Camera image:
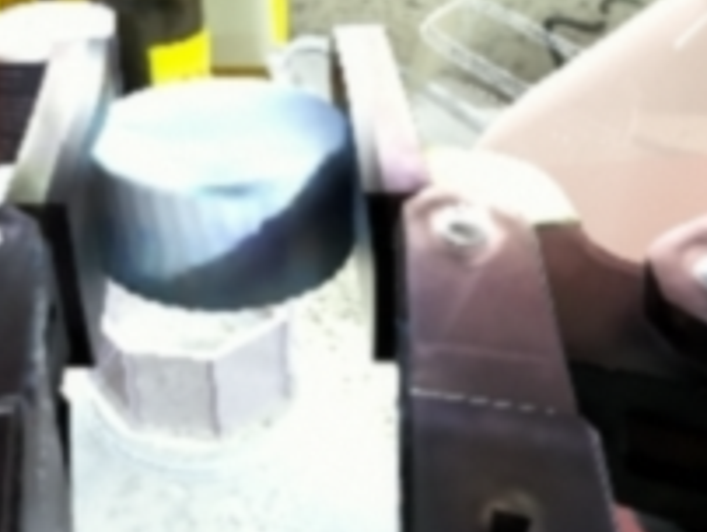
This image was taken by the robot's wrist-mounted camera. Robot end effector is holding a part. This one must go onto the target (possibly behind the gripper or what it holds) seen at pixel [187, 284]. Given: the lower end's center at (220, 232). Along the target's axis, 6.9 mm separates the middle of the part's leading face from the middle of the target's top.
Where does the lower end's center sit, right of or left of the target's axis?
Right
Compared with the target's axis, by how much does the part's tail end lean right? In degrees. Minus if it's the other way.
1
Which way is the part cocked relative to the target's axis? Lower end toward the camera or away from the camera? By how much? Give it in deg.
Toward, 3°
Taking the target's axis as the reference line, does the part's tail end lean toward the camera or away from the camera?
Away
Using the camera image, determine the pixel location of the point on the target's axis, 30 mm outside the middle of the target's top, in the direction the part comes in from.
(165, 63)
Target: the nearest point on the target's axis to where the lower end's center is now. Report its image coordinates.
(182, 236)
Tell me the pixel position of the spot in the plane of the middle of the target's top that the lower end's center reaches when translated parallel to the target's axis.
(225, 280)
